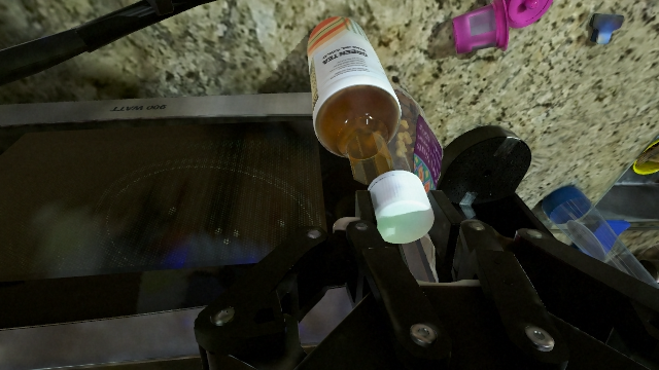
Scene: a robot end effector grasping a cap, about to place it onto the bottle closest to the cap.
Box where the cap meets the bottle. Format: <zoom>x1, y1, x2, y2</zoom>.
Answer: <zoom>320, 110, 470, 260</zoom>
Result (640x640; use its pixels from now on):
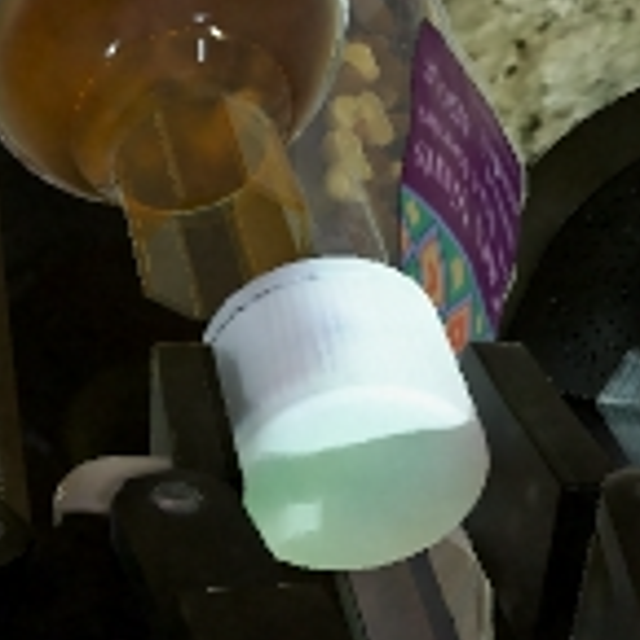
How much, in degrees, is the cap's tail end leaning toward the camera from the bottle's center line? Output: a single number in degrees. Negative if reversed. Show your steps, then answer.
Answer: If it were straight, the cap would be seen about 47° from end-on
It's seen about 42° from end-on
Its tail end leans 47 - 42 = 5° toward the camera, so its leading end points away from the camera
Final answer: 5
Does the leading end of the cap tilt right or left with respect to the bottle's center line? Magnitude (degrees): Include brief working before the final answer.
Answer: Leading end at (318, 352)
20 mm back along its center line: (341, 464)
If it were straight, that would be at (360, 469)
The difference has a component of 16.8 px left
At about 8.76 px/mm, that's 16.8 / 8.76 = 1.9 mm
Its tail end leans asin(1.9 / 20) = 5° that way, so its leading end points right
Final answer: right, 5°
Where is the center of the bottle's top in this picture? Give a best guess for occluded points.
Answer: (224, 253)
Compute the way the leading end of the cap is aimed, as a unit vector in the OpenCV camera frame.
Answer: [0.03, -0.64, 0.77]
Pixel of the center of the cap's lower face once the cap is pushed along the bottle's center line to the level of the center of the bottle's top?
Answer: (280, 243)
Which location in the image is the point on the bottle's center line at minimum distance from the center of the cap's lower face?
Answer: (257, 363)
